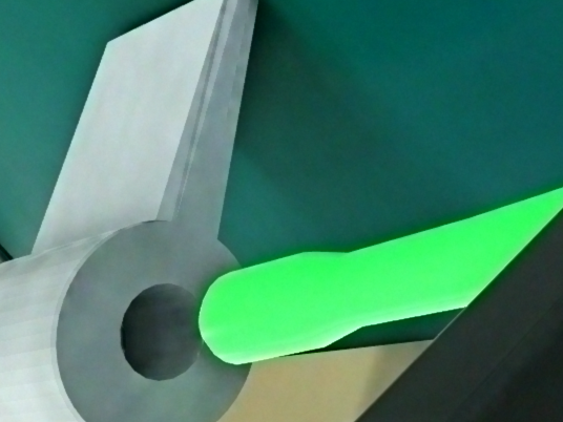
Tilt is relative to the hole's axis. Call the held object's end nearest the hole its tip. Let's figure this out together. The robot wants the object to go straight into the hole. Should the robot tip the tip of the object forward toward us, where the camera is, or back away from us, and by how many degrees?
Back away from us, 4 degrees.

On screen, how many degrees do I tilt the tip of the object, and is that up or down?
2°, up

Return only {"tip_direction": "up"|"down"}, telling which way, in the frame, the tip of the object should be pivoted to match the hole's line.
{"tip_direction": "up"}
